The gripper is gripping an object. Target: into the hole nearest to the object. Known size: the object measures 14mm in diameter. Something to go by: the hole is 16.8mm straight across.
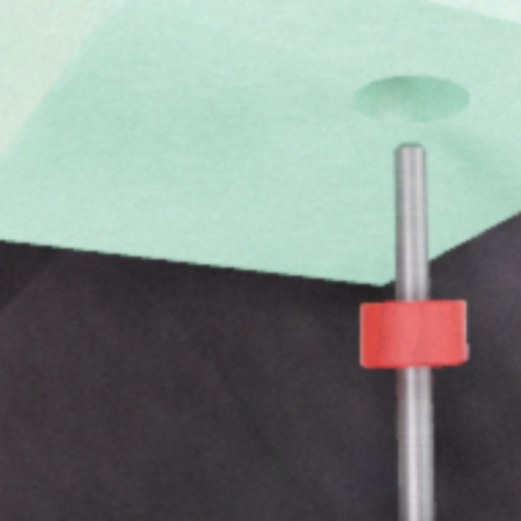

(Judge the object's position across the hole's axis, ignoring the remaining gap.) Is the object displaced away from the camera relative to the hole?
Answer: No

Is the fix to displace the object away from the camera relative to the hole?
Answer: Yes

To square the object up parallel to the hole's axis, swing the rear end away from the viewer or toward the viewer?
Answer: Toward
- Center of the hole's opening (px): [410, 100]
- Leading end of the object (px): [409, 143]
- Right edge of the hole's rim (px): [470, 99]
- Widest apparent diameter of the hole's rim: 119 px
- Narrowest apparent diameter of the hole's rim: 48 px
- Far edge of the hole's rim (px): [411, 123]
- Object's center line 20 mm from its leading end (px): [412, 293]
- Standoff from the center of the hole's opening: 8 mm
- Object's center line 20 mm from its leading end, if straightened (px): [412, 288]
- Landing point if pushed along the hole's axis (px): [409, 92]
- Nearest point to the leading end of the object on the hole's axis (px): [411, 150]
